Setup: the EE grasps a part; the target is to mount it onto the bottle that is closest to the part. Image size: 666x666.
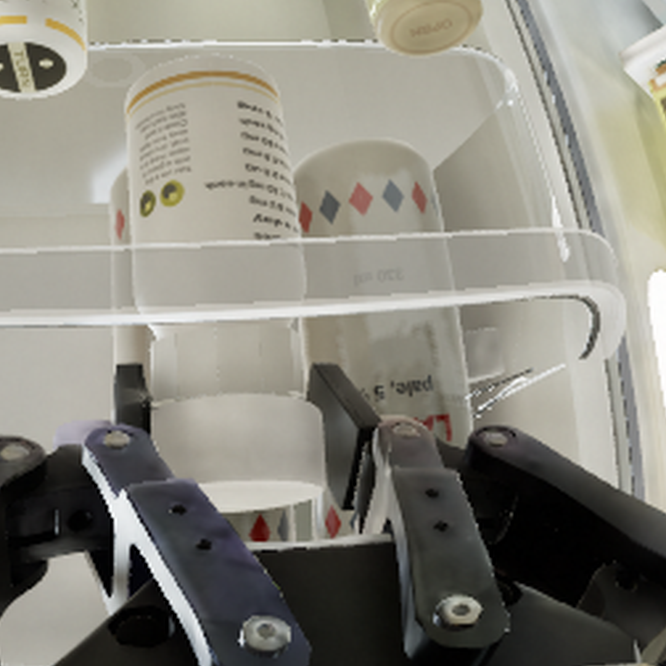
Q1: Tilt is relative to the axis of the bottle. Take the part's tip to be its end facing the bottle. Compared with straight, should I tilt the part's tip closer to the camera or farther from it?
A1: Closer to the camera.

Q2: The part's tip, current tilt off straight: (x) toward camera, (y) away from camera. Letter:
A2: y

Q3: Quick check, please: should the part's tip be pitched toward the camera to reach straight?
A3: Yes
